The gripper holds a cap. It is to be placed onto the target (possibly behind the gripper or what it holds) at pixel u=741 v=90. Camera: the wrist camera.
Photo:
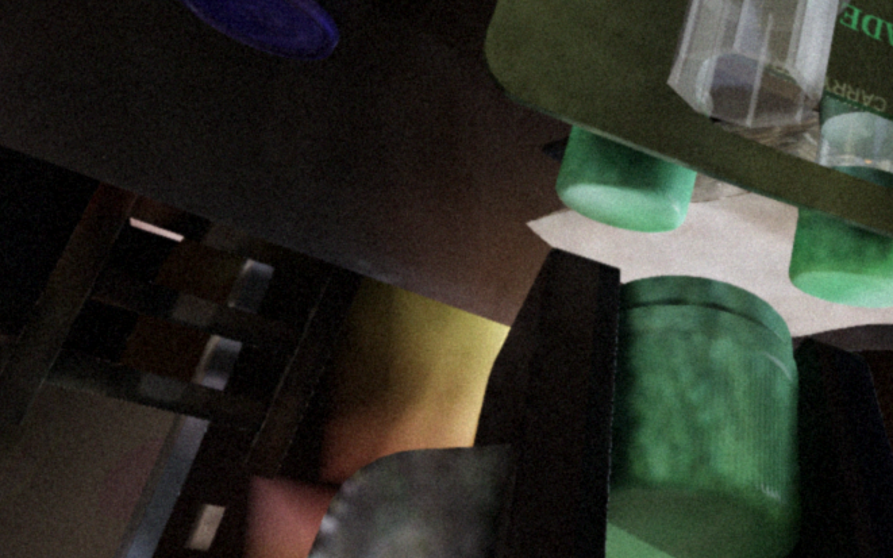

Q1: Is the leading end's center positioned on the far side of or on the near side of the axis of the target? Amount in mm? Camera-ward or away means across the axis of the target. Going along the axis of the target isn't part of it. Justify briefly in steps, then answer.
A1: Leading end at [682, 343], target at [741, 90]
Gap along the axis ≈ 34.6 mm
Pushed straight on, it lands at [740, 82]
Its miss has a component of 7.5 px to the near side
Scale that way ≈ 3.81 px/mm
Offset = 7.5 / 3.81 = 2.0 mm
So: 2.0 mm to the near side
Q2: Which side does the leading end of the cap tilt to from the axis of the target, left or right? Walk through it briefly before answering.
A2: Leading end at [682, 343]
20 mm back along its center line: [671, 513]
If it were straight, that would be at [642, 526]
The difference has a component of 25.0 px right
At about 9.84 px/mm, that's 25.0 / 9.84 = 2.5 mm
Its back end leans asin(2.5 / 20) = 7° that way, so its leading end points left
So: left
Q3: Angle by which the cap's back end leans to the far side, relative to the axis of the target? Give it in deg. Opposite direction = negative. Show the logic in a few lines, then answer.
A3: If it were straight, the cap would be seen about 79° from end-on
It's seen about 55° from end-on
Its back end leans 79 - 55 = 24° to the near side, so its leading end points to the far side
So: -24
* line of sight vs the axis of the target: 61°
